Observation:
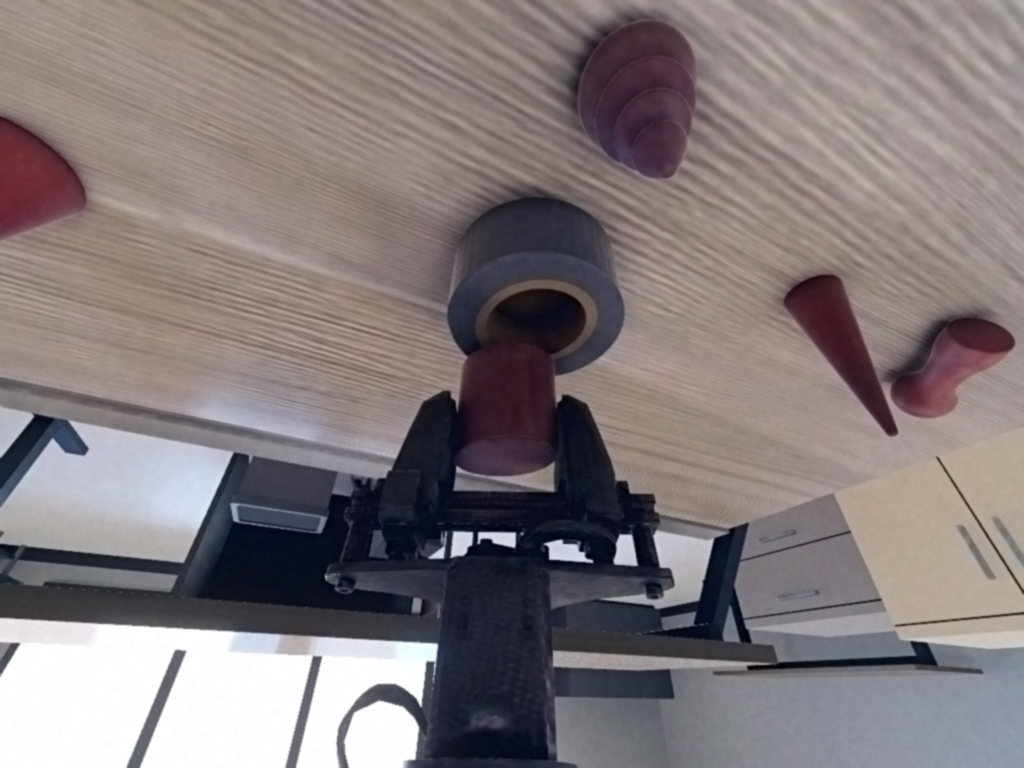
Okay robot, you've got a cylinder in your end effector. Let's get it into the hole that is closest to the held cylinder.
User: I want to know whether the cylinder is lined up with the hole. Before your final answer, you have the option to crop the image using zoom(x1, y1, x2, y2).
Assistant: zoom(400, 250, 640, 490)
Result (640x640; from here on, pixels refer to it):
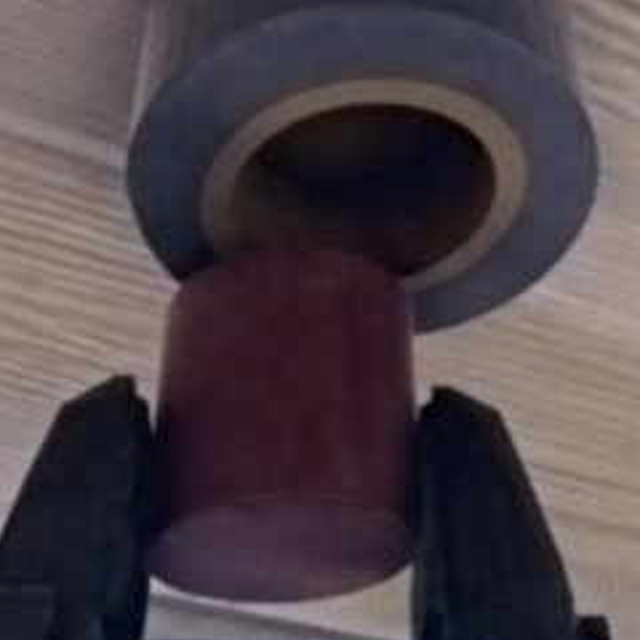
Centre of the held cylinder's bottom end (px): (286, 320)
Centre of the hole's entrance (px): (359, 203)
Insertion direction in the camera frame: [0.02, -0.81, 0.59]
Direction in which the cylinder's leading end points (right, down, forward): [0.02, -0.85, 0.53]
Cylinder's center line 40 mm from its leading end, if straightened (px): (280, 548)
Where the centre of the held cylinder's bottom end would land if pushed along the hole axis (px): (287, 280)
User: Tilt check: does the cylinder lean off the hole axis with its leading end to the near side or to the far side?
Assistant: Near side
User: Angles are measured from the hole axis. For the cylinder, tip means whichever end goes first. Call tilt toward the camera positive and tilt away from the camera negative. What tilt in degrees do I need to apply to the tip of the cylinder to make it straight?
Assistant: -4°
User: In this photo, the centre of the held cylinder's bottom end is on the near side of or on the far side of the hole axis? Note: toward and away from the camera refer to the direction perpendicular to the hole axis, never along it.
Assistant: Far side
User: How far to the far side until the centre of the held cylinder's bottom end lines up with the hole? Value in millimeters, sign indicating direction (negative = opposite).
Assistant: -17.9
